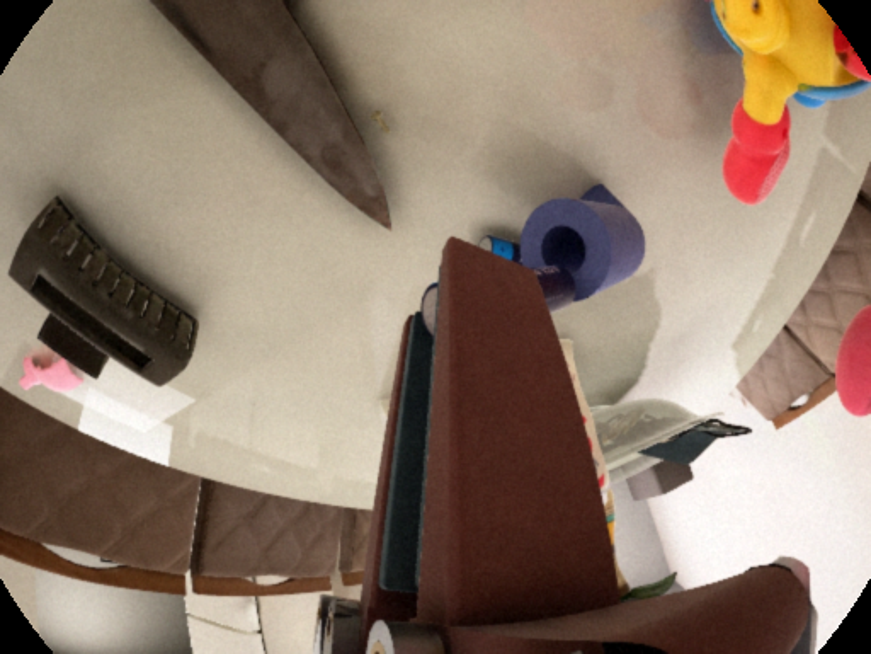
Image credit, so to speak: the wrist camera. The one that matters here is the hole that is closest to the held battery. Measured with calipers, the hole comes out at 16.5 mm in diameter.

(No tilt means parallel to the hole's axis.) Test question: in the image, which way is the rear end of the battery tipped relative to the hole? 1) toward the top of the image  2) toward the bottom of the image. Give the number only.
1
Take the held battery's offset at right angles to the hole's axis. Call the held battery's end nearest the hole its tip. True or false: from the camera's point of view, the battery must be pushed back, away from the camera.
False
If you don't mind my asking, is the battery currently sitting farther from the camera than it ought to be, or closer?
farther
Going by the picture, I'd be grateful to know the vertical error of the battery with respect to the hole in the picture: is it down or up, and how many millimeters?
Down, 11 mm
